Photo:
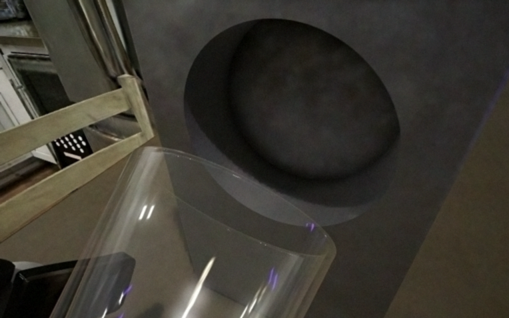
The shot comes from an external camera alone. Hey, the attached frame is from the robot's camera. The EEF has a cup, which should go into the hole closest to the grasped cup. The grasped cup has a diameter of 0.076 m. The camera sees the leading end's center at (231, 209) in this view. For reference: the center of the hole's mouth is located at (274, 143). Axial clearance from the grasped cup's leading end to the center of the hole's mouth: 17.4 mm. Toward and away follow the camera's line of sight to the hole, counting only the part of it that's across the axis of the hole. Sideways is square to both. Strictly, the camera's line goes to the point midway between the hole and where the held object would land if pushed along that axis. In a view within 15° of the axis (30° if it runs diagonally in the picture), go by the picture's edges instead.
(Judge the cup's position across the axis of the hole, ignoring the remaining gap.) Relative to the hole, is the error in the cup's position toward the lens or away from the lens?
Away from the lens

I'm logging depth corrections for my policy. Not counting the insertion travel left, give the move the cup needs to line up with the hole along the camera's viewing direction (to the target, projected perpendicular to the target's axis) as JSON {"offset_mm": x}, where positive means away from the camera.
{"offset_mm": -22.2}

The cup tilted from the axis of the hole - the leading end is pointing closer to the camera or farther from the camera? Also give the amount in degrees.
22.1 deg closer

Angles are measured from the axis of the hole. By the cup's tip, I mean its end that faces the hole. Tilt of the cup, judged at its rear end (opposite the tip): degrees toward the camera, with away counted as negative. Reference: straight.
-22.1°
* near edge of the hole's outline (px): (349, 46)
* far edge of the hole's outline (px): (232, 197)
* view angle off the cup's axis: 77.5 deg
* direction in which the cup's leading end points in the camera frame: [0.41, -0.82, 0.41]
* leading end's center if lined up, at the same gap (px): (251, 171)
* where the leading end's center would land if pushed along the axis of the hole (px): (253, 180)
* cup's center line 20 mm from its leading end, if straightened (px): (197, 252)
